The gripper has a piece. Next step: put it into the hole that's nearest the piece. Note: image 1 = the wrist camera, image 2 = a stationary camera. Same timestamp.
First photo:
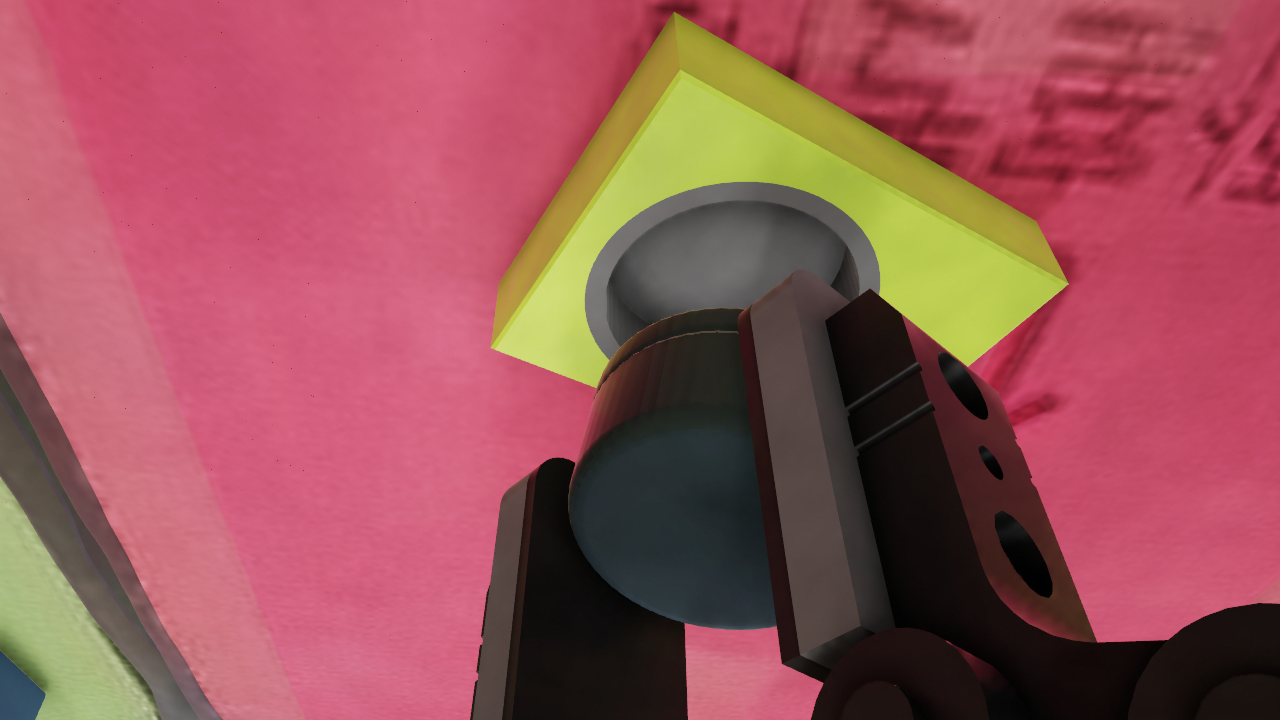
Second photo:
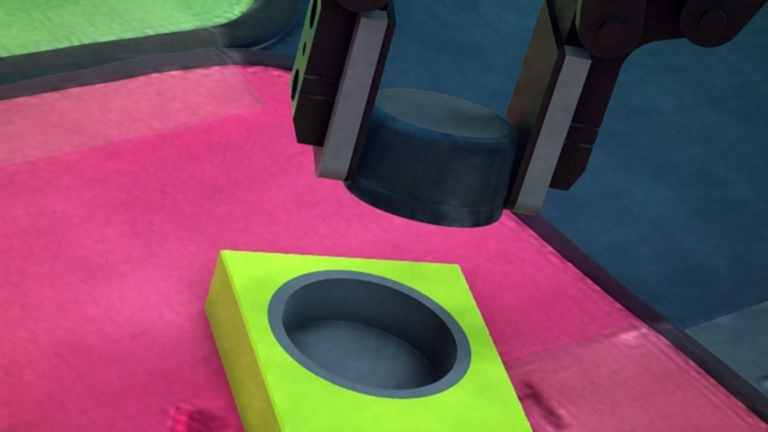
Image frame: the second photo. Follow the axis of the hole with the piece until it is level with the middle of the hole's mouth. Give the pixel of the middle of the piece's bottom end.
[385, 313]

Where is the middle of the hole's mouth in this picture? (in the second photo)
[369, 332]

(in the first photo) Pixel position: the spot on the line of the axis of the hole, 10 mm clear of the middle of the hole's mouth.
[738, 354]

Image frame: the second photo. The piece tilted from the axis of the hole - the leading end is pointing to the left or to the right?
right

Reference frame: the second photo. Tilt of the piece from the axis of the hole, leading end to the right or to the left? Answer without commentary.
right

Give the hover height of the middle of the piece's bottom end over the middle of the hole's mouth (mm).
28.1

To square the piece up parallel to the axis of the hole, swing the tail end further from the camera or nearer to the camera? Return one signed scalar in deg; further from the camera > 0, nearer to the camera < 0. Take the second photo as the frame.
-14

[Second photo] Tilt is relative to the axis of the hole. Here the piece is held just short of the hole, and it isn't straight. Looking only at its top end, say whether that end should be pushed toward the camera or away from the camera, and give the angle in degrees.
Toward the camera, 14°

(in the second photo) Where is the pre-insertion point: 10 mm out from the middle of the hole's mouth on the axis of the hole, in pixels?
[382, 291]

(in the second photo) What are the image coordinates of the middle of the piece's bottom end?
[421, 198]

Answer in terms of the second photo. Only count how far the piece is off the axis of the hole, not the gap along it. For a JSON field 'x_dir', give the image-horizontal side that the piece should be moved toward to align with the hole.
left

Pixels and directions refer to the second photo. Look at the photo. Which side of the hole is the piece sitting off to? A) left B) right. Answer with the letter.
B

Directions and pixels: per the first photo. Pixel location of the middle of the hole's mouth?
[731, 303]

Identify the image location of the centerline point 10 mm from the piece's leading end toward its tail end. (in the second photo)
[432, 150]

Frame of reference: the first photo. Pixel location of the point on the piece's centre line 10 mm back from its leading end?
[723, 483]

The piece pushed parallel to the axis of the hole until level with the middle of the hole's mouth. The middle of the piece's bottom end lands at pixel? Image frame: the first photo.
[713, 263]

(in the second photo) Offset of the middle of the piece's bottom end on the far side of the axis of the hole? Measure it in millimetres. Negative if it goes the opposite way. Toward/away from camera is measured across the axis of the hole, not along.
7.9

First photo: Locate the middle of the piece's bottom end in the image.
[732, 423]
